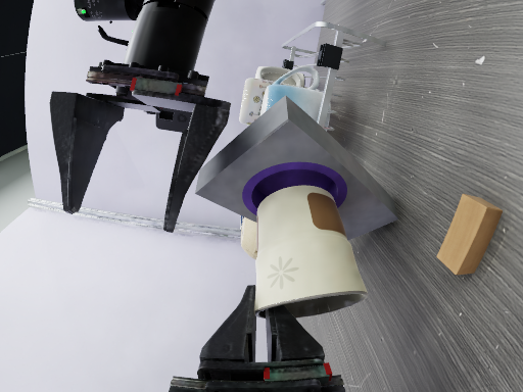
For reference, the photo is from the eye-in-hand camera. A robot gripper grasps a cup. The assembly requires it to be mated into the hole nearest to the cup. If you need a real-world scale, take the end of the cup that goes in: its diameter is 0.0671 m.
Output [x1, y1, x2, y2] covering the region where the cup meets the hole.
[200, 100, 450, 350]
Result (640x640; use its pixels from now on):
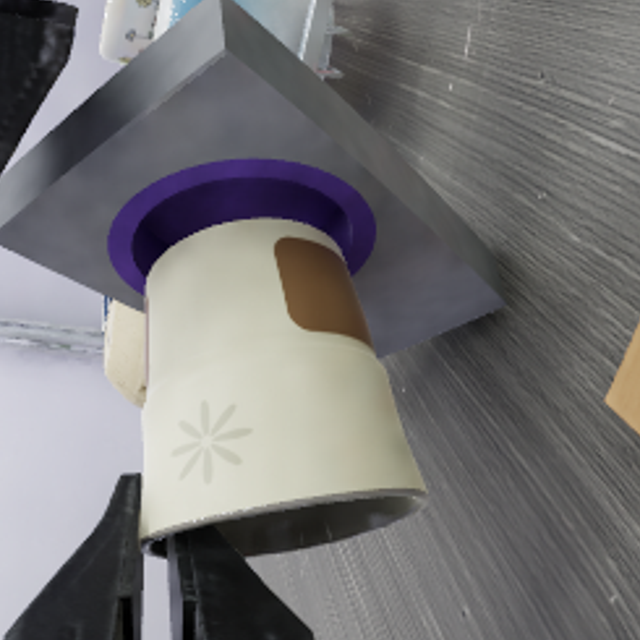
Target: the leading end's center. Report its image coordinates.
(246, 276)
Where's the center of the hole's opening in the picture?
(242, 250)
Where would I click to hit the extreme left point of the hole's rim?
(133, 258)
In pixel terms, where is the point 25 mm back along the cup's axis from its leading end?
(256, 344)
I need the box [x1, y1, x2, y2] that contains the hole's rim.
[131, 176, 352, 306]
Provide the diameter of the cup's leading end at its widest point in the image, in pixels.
193
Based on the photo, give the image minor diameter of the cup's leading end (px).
107
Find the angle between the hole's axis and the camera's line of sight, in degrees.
55
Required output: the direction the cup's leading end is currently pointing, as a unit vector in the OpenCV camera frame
[-0.06, -0.80, 0.60]
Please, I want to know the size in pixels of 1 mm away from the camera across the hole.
1.8
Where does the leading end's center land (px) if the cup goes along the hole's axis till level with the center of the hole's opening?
(244, 261)
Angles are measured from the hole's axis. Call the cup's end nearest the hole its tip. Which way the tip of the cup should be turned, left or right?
It should be turned to the right.
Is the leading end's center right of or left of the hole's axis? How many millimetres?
0 mm
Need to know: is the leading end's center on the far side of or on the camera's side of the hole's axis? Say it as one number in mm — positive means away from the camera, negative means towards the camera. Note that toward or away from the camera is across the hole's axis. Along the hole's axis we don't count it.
6
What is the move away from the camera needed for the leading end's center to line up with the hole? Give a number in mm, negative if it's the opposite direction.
-6
